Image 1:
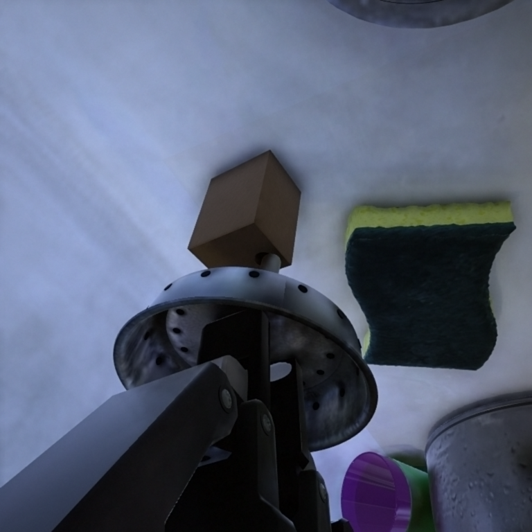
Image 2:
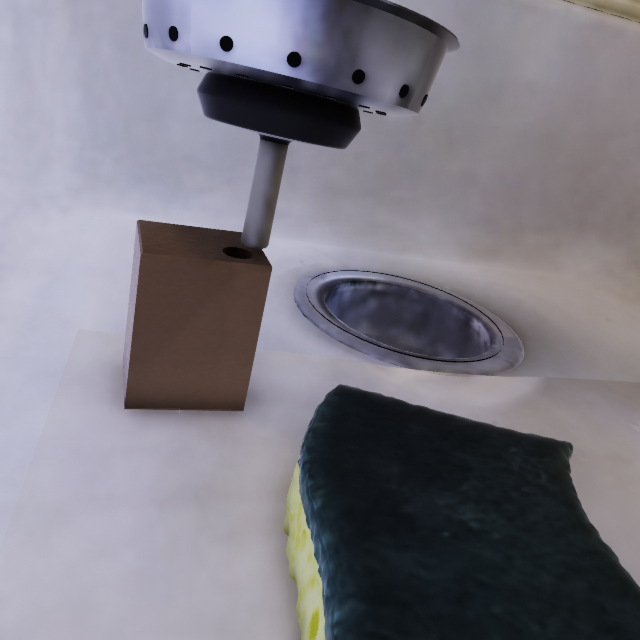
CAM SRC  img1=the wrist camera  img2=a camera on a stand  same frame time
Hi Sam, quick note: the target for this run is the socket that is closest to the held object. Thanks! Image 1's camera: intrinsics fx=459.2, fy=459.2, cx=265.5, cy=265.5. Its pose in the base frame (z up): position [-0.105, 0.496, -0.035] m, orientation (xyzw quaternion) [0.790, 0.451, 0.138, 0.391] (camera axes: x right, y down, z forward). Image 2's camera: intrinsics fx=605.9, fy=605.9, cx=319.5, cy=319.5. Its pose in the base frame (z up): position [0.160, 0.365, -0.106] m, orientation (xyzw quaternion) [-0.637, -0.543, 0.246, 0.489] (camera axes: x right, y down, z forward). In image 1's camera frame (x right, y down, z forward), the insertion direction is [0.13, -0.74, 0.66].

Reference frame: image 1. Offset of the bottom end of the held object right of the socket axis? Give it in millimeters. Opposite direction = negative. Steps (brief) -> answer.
Leading end at (271, 259), socket at (264, 259)
Gap along the axis ≈ 2.1 mm
Pushed straight in, it lands at (272, 255)
Its miss has a component of 6.9 px right
Scale that way ≈ 2.43 px/mm
Offset = 6.9 / 2.43 = 2.8 mm
Final answer: 2.8
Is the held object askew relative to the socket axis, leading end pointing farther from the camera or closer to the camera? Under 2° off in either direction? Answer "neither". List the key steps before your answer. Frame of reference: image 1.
If it were straight, the held object would be seen about 48° from end-on
It's seen about 42° from end-on
Its back end leans 48 - 42 = 6° closer to the camera, so its leading end points farther from the camera
Final answer: Farther
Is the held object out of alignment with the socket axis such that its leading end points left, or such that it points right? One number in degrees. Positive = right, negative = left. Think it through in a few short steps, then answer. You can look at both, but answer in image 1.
Leading end at (271, 259)
20 mm back along its center line: (263, 294)
If it were straight, that would be at (265, 298)
The difference has a component of 2.1 px left
At about 2.66 px/mm, that's 2.1 / 2.66 = 0.8 mm
Its back end leans asin(0.8 / 20) = 2° that way, so its leading end points right
Final answer: 2
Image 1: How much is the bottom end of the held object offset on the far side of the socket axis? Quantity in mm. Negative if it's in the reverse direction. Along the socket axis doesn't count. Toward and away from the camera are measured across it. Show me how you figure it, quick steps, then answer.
Image 1: leading end at (271, 259), socket at (264, 259)
Image 2: leading end at (253, 246), socket at (238, 252)
Let g be the gap along the axis, d the offset away from image 1's camera, and s the offset to the right in image 1
s ≈ 2.8 mm
In image 1 it looks -0.6 mm out along the axis: 0.75 g + 0.67 d - 0.01 s = -0.6
In image 2 it looks 2.5 mm out along the axis: 0.94 g - 0.29 d - 0.15 s = 2.5
Solving: g = 2.1 mm, d = -3.2 mm
Final answer: -3.2
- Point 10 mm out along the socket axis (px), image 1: (261, 278)
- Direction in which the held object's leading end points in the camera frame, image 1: [0.16, -0.67, 0.73]
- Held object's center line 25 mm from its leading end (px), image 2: (271, 157)
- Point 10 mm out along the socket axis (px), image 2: (244, 218)
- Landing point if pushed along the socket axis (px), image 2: (252, 253)
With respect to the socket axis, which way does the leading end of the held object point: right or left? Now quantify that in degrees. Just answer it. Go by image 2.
0°
